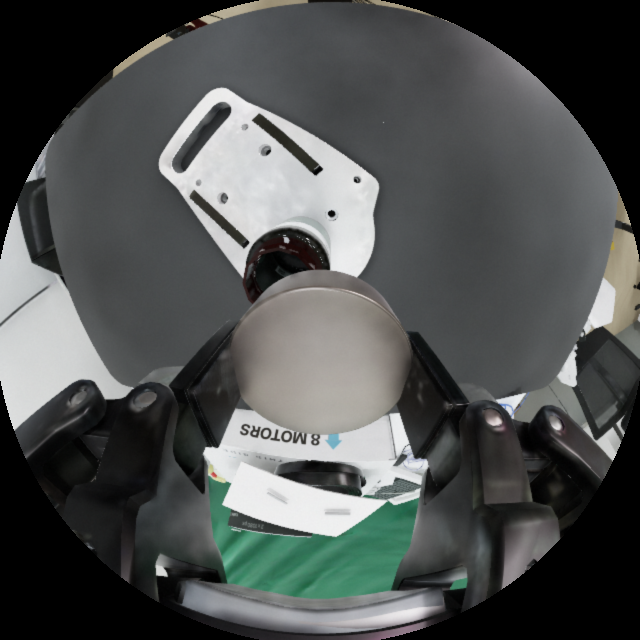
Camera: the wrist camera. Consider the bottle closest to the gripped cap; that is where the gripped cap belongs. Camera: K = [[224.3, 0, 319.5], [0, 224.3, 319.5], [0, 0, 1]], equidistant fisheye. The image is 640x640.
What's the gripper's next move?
Tilt the gripped cap's tail end 6° farther from the camera, pivoting on its leading end. Move the gripped cap 26.1 mm left and 13.6 mm farther from the camera. Then guide it straight on.
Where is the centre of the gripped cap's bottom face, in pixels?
(321,346)
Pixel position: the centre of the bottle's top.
(278,285)
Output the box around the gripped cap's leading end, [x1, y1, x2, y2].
[246, 269, 397, 400]
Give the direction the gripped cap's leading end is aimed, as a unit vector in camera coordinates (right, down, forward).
[0.04, -0.43, 0.90]
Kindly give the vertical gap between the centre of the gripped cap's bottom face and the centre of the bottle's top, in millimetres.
64.7
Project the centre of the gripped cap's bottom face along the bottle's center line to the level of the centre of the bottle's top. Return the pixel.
(325,278)
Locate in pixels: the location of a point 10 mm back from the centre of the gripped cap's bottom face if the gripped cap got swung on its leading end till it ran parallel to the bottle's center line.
(319,366)
